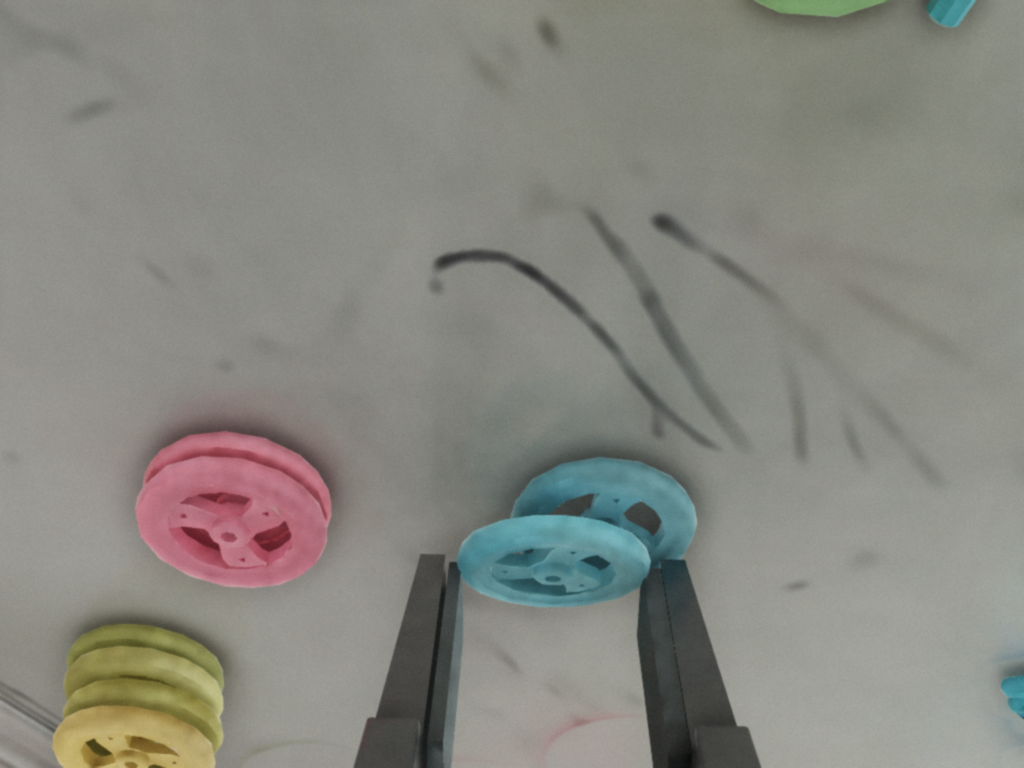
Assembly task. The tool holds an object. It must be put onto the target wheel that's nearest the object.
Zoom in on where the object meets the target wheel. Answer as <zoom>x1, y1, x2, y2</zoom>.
<zoom>290, 218, 840, 768</zoom>
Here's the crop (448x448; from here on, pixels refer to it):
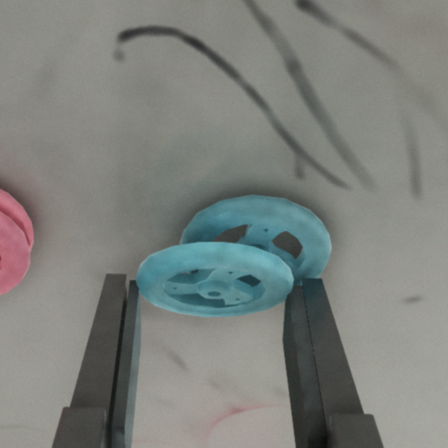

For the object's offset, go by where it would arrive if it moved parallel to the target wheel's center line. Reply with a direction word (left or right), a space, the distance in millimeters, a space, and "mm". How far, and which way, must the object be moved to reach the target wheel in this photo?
right 8.0 mm

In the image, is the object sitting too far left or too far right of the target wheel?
Left

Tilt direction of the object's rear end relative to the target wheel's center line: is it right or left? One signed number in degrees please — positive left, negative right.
0

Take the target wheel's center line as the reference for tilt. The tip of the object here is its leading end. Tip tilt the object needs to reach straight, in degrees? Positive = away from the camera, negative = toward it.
+14°

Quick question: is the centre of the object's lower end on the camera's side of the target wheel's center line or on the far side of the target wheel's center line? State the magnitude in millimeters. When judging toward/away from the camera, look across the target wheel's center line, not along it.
camera's side, 2.5 mm

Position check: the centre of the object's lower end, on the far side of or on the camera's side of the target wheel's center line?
camera's side
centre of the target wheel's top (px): (254, 259)
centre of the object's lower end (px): (214, 269)
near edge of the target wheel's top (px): (255, 210)
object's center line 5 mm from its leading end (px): (214, 293)
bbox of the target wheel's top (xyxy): [181, 211, 329, 302]
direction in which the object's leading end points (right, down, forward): [0.03, -0.85, 0.52]
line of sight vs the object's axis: 67°
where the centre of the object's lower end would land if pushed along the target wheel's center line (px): (214, 251)
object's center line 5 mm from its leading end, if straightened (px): (214, 290)
